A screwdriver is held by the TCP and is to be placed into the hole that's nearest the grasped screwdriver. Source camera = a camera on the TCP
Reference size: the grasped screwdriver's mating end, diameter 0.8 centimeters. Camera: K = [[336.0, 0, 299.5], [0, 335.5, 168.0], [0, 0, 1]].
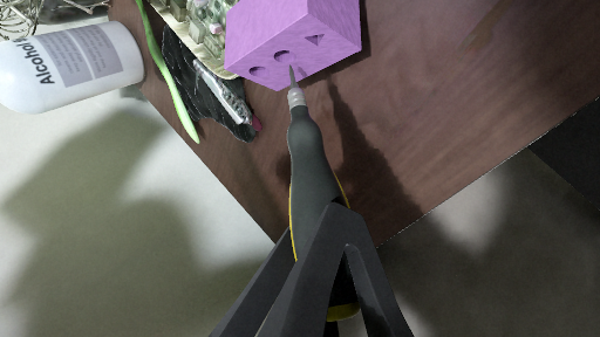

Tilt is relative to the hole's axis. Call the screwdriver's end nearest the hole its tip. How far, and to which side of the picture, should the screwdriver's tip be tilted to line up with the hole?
9° to the right
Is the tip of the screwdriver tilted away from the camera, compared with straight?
Yes
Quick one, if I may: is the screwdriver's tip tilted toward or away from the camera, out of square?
Away
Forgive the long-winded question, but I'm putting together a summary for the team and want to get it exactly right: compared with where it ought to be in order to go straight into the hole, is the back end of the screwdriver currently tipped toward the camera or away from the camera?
Toward
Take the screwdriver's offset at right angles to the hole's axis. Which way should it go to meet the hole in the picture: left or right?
Left
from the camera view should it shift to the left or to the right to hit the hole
to the left
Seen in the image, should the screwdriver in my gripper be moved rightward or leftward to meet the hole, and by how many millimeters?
Leftward, 2.4 mm
